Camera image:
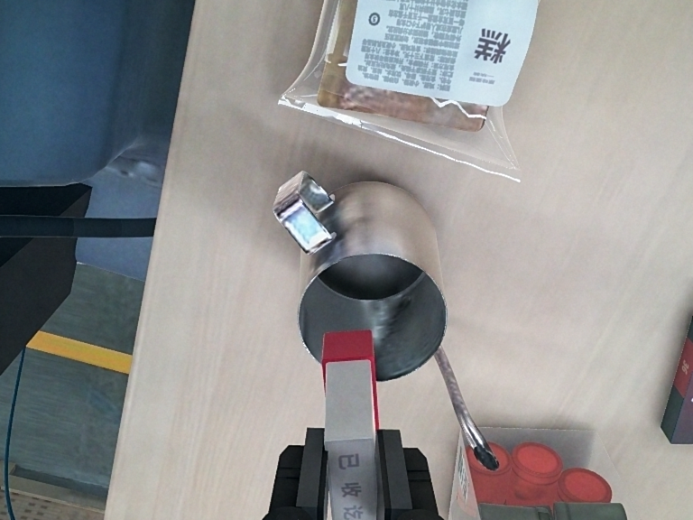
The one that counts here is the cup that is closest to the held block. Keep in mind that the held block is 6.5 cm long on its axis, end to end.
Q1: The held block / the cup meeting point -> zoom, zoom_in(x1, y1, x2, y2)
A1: zoom_in(150, 140, 530, 520)
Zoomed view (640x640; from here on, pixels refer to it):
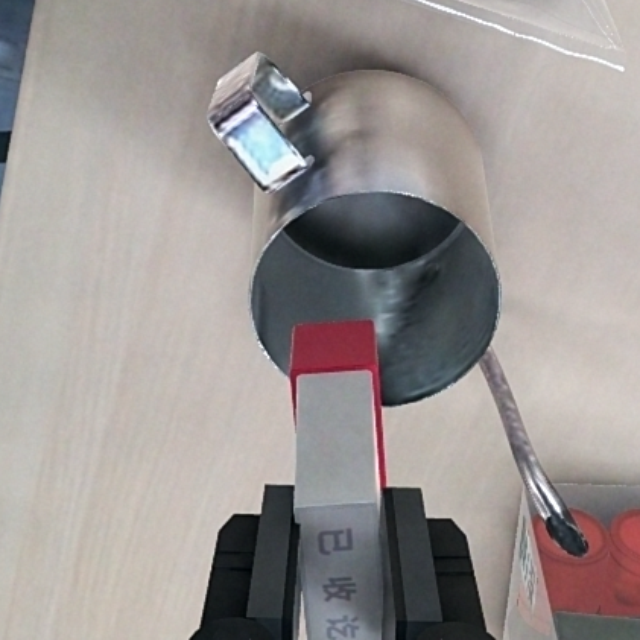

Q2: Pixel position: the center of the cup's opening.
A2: (374, 304)

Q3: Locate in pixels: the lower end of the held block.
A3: (339, 400)

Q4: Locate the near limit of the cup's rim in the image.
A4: (373, 191)

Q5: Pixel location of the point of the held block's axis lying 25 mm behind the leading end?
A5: (340, 460)

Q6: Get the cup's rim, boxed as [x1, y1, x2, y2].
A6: [251, 192, 499, 406]

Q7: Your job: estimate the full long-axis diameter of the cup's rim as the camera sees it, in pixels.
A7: 247

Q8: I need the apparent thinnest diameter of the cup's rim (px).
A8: 212

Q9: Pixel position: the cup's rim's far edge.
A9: (375, 406)

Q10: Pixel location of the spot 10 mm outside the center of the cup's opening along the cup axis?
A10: (375, 325)

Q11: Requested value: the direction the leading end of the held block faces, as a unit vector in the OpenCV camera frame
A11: [0.00, -0.31, 0.95]

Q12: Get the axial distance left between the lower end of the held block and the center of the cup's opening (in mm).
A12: 34.7

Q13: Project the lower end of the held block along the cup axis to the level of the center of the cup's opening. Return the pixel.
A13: (340, 318)

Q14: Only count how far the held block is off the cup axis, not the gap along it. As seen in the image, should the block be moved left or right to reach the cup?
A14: Right

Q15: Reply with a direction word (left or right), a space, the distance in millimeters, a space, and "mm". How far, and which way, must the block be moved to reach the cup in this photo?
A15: right 8.6 mm

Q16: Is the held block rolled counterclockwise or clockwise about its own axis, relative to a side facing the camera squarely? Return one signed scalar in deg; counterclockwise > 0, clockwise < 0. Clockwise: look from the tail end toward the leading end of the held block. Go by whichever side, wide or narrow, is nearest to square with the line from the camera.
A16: +3

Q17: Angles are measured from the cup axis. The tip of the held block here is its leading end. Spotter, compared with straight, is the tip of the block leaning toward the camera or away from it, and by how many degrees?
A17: Away from the camera, 7°

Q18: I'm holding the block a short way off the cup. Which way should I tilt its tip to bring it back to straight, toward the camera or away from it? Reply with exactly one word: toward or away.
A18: toward

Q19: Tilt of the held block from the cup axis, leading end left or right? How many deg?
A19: 1° left

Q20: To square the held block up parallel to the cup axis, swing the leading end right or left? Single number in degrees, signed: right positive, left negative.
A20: +1

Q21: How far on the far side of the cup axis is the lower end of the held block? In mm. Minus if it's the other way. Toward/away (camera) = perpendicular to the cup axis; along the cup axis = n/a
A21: +3.8

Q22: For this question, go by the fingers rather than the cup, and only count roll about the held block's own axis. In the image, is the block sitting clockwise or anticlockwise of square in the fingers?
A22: anticlockwise

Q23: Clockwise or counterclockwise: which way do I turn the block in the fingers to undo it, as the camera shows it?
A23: clockwise
